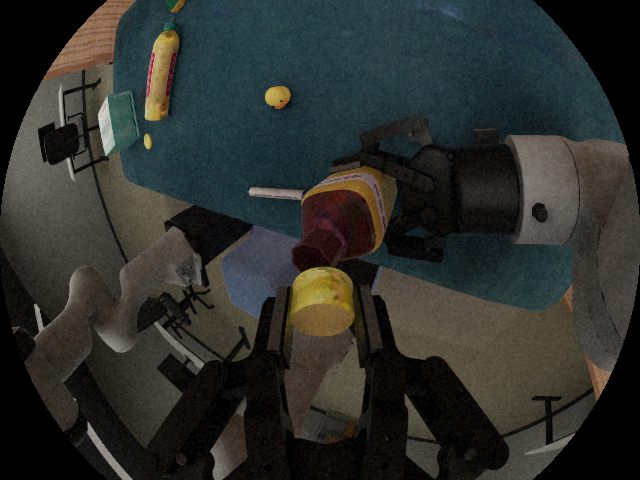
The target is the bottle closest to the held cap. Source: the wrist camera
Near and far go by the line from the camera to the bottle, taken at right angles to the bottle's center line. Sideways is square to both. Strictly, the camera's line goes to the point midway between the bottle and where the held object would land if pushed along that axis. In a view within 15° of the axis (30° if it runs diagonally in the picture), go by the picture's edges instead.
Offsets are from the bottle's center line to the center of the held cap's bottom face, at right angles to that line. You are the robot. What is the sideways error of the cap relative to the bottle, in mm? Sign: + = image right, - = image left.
+14 mm
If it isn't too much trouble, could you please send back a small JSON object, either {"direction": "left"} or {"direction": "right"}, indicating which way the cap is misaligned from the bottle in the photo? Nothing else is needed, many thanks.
{"direction": "right"}
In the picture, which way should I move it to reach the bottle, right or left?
left
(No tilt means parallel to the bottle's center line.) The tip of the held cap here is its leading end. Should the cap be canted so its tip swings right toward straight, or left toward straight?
Right
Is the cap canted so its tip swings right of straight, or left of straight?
Left
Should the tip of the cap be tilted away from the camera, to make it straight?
No
